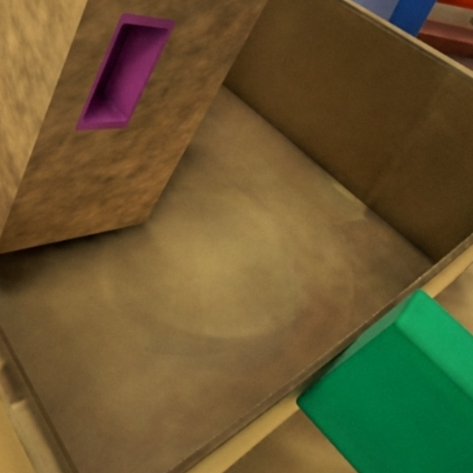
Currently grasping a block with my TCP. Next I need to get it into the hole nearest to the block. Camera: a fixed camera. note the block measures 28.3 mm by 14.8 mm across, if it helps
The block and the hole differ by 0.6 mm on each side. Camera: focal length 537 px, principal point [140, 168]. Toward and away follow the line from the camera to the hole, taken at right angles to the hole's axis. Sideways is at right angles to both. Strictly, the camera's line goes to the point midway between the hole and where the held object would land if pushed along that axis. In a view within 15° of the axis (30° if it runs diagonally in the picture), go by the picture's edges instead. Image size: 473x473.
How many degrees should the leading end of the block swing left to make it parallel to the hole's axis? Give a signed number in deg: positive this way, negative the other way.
-1
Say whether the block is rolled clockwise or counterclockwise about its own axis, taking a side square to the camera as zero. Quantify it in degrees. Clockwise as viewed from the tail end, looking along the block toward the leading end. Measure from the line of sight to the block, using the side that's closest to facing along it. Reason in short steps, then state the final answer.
Across its leading end, its midline runs from [308, 382] to [409, 301]
Square to the camera, that would run from [298, 398] to [411, 291]
So it's rolled about 35° counterclockwise
Answer: Counterclockwise, 35°
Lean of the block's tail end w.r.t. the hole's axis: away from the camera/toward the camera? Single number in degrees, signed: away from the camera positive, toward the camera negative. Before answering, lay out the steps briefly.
If it were straight, the block would be seen about 86° from end-on
It's seen about 96° from end-on
Its tail end leans 96 - 86 = 10° away from the camera, so its leading end points toward the camera
Answer: 10
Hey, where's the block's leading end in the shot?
[354, 345]
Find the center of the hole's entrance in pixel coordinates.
[124, 76]
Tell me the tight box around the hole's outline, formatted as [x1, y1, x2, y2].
[81, 22, 169, 122]
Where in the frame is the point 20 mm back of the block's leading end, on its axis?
[448, 439]
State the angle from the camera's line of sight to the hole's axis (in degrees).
50°
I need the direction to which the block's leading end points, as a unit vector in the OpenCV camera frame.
[-0.64, -0.67, 0.36]
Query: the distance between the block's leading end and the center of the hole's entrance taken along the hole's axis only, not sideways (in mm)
82.6 mm
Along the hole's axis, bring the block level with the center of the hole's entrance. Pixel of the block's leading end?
[112, 90]
